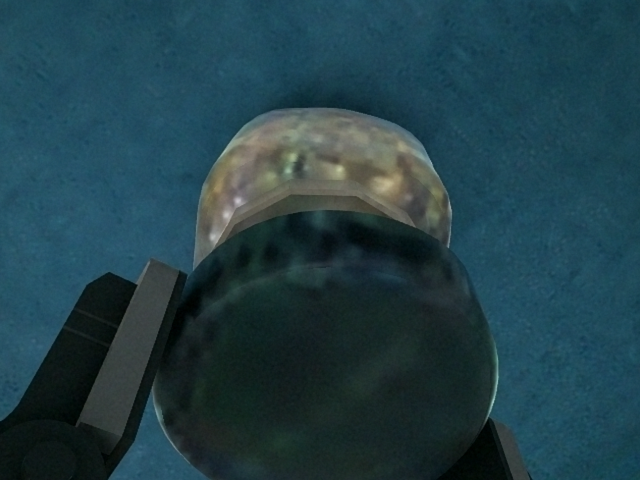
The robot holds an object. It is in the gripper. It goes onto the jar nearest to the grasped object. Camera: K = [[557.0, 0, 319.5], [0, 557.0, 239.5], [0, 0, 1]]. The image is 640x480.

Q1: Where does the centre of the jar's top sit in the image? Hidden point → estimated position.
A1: (319, 306)
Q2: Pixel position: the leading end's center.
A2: (327, 352)
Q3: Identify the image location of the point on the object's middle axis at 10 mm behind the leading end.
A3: (329, 389)
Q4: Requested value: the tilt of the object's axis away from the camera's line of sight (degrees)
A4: 43
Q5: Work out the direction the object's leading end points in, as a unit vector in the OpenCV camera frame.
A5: [-0.02, -0.53, 0.85]
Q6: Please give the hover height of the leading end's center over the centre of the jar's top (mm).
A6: 24.0
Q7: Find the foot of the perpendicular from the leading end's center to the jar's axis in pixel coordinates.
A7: (321, 355)
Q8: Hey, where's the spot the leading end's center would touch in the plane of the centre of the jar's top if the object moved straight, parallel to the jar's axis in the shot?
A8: (324, 304)
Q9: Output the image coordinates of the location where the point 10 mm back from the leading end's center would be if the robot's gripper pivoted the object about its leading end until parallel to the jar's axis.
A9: (329, 378)
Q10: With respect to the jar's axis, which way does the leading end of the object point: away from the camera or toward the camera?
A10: toward
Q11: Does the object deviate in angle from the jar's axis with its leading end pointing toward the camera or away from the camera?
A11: toward
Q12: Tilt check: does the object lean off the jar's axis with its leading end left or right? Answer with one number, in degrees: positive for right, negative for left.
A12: 1
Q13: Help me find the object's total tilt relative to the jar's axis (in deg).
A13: 14
